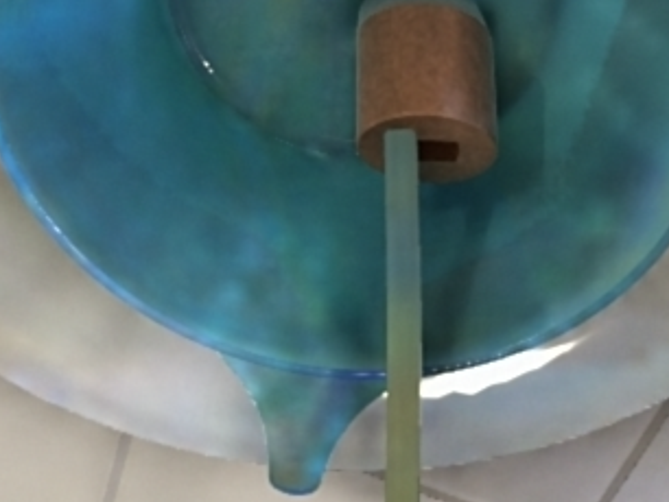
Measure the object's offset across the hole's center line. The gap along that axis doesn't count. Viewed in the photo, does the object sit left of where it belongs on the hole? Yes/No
Yes

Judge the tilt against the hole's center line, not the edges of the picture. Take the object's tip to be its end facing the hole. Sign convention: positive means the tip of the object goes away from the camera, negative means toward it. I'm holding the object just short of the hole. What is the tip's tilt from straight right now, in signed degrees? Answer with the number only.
-7

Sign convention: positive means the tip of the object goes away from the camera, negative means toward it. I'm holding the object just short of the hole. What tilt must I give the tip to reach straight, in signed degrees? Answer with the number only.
7

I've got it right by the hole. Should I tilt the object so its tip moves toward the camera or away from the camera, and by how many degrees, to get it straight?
Tip away from the camera, 7°

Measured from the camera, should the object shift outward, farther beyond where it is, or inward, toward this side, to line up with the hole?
Outward

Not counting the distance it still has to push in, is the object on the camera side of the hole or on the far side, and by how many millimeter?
On the camera side, 6.6 mm.
